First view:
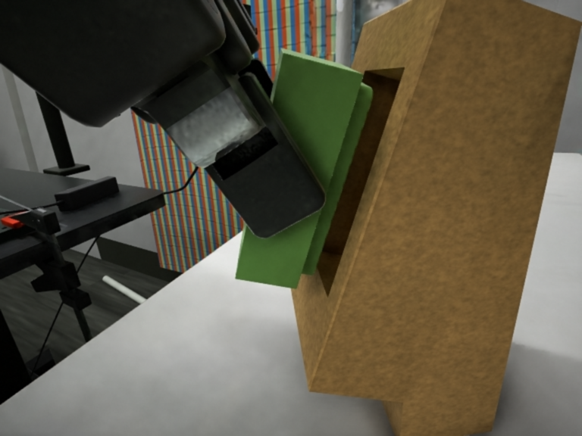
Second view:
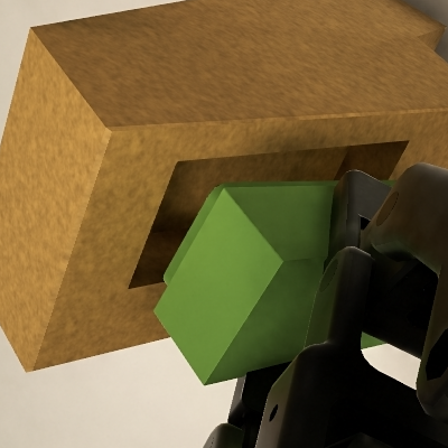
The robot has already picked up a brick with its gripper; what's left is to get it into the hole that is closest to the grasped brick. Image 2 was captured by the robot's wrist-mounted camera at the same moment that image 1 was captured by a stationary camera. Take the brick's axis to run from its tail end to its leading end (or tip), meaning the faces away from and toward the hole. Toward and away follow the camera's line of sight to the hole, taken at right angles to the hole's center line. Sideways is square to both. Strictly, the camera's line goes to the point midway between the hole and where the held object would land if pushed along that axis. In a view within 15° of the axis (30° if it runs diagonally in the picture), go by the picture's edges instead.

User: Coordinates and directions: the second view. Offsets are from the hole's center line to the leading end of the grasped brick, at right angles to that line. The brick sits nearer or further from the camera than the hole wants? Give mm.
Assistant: Further, 2.3 mm.
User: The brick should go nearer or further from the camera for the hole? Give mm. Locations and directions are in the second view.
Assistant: Nearer, 2.3 mm.
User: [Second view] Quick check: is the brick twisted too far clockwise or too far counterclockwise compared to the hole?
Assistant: clockwise
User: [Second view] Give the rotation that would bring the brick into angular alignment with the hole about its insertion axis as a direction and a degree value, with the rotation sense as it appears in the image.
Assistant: anticlockwise 7 deg
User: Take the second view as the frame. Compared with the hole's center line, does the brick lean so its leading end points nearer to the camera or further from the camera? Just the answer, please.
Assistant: nearer
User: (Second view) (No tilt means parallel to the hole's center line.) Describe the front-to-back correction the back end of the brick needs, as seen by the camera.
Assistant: Leaning toward the camera
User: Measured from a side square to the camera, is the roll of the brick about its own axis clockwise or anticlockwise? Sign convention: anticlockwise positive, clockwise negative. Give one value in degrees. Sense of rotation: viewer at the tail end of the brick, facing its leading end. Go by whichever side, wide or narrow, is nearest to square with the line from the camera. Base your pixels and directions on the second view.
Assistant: 34
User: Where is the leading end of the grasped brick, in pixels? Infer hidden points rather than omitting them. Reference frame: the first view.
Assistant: [333, 179]
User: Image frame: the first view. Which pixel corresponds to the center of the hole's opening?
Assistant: [347, 179]
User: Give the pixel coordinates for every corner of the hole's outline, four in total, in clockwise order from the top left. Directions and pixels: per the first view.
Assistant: [364, 70], [405, 67], [327, 298], [311, 249]
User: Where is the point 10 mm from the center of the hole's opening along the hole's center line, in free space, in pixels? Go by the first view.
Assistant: [316, 172]
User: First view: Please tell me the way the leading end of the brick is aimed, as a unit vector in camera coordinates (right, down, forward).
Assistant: [0.97, 0.19, 0.15]
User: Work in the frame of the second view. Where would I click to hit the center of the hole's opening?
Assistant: [278, 209]
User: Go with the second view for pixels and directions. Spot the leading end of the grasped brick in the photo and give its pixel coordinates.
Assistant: [289, 226]
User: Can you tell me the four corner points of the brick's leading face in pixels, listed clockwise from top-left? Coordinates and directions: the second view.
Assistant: [214, 180], [401, 178], [345, 261], [157, 283]
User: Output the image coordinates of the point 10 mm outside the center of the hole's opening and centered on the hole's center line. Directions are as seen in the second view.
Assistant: [304, 240]
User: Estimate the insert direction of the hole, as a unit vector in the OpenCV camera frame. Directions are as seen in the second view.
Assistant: [-0.56, -0.63, 0.54]
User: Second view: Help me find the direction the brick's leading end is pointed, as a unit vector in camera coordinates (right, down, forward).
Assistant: [-0.56, -0.65, 0.51]
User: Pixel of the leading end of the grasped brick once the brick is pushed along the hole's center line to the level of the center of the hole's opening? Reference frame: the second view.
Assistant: [279, 215]
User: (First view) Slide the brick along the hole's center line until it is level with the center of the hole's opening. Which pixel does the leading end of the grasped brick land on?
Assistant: [344, 182]
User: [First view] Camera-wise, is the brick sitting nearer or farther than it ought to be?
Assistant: farther
